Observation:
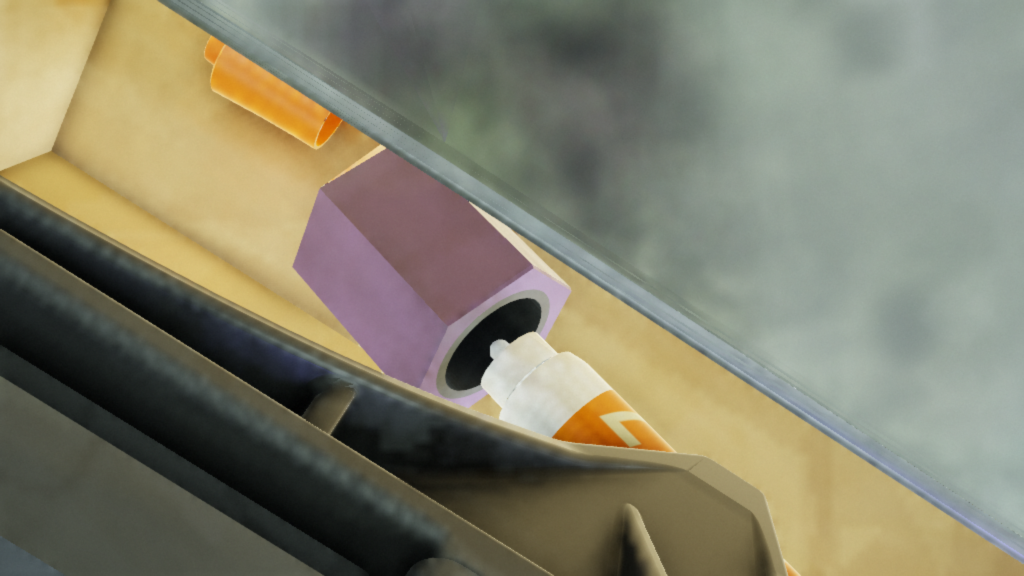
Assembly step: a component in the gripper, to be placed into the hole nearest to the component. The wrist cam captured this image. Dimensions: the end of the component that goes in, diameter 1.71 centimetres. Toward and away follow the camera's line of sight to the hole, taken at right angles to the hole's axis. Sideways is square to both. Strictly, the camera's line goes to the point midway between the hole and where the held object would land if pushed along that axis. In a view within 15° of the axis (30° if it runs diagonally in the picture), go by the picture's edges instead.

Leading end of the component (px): [493, 343]
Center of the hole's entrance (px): [494, 345]
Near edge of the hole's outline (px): [475, 325]
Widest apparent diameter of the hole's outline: 123 px
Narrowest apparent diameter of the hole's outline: 51 px
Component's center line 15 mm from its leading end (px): [555, 407]
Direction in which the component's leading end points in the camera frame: [-0.67, -0.66, 0.34]
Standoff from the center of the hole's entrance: 2.0 mm
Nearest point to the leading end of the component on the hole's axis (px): [501, 352]
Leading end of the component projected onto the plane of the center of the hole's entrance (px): [485, 335]

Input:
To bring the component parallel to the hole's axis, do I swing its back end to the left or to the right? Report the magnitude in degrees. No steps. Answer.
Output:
0.8 deg left

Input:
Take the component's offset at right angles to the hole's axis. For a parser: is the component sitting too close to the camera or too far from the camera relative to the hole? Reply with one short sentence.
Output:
It is too close to the camera.

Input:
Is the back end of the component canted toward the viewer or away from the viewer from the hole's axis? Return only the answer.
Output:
Away

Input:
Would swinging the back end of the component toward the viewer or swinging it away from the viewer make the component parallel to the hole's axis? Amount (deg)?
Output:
5.8 deg toward
